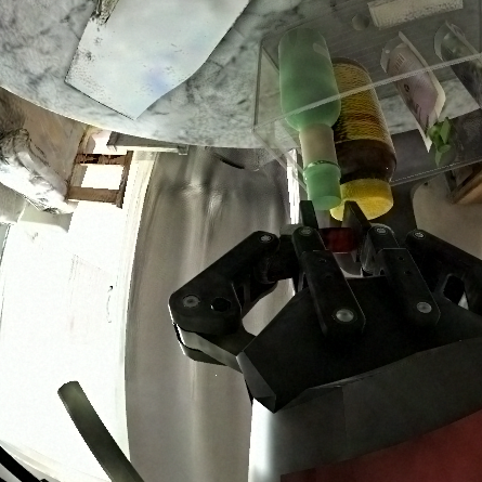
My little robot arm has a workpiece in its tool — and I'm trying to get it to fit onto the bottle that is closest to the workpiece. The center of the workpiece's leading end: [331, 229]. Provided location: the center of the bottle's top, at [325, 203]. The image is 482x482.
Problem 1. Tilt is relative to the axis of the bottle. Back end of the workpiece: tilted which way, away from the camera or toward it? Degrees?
Away from the camera, 14°

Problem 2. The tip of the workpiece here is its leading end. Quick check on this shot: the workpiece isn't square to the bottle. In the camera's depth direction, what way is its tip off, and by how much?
Toward the camera, 14°

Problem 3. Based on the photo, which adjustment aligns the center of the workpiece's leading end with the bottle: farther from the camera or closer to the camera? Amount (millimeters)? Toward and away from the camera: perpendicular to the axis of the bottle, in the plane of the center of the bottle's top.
farther, 15 mm

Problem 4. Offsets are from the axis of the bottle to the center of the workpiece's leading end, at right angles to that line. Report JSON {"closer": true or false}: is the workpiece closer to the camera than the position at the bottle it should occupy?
{"closer": true}

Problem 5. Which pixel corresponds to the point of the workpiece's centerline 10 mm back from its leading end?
[331, 247]

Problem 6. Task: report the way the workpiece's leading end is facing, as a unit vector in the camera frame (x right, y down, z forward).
[0.00, -0.96, 0.27]

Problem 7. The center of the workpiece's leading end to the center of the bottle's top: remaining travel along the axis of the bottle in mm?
23 mm

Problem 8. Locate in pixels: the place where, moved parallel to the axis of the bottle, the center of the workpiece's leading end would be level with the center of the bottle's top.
[327, 192]

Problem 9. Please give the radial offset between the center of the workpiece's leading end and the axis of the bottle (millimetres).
15 mm
